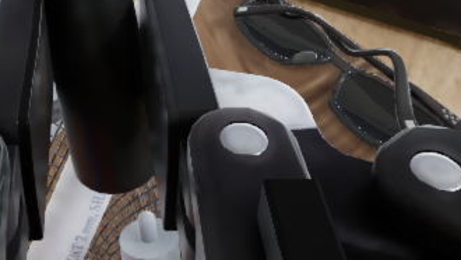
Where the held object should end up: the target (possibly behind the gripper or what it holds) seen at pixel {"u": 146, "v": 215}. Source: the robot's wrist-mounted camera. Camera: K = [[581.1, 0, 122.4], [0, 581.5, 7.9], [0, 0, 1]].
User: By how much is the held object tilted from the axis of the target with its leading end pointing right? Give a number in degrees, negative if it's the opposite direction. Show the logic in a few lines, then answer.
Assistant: Leading end at (117, 158)
30 mm back along its center line: (95, 44)
If it were straight, that would be at (108, 52)
The difference has a component of 13.6 px left
At about 5.6 px/mm, that's 13.6 / 5.6 = 2.4 mm
Its top leans asin(2.4 / 30) = 5° that way, so its leading end points right
So: 5
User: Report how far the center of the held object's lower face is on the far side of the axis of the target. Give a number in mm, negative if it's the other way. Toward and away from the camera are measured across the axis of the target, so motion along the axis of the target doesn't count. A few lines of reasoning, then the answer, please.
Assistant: Leading end at (117, 158), target at (146, 215)
Gap along the axis ≈ 23.5 mm
Pushed straight on, it lands at (121, 221)
Its miss has a component of 4.5 px closer to the camera
Scale that way ≈ 3.85 px/mm
Offset = 4.5 / 3.85 = 1.2 mm
So: -1.2
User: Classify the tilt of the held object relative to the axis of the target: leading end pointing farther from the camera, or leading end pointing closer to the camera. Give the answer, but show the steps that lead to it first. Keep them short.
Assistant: If it were straight, the held object would be seen about 38° from end-on
It's seen about 43° from end-on
Its top leans 43 - 38 = 5° farther from the camera, so its leading end points closer to the camera
So: Closer
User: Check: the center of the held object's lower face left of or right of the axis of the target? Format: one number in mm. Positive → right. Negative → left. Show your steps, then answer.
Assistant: Leading end at (117, 158), target at (146, 215)
Gap along the axis ≈ 23.5 mm
Pushed straight on, it lands at (121, 221)
Its miss has a component of 25.0 px left
Scale that way ≈ 4.27 px/mm
Offset = 25.0 / 4.27 = 5.9 mm
So: -5.9
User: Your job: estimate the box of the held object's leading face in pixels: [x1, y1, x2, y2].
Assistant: [73, 126, 161, 195]
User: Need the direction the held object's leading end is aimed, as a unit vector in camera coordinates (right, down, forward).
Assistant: [0.13, 0.83, 0.55]
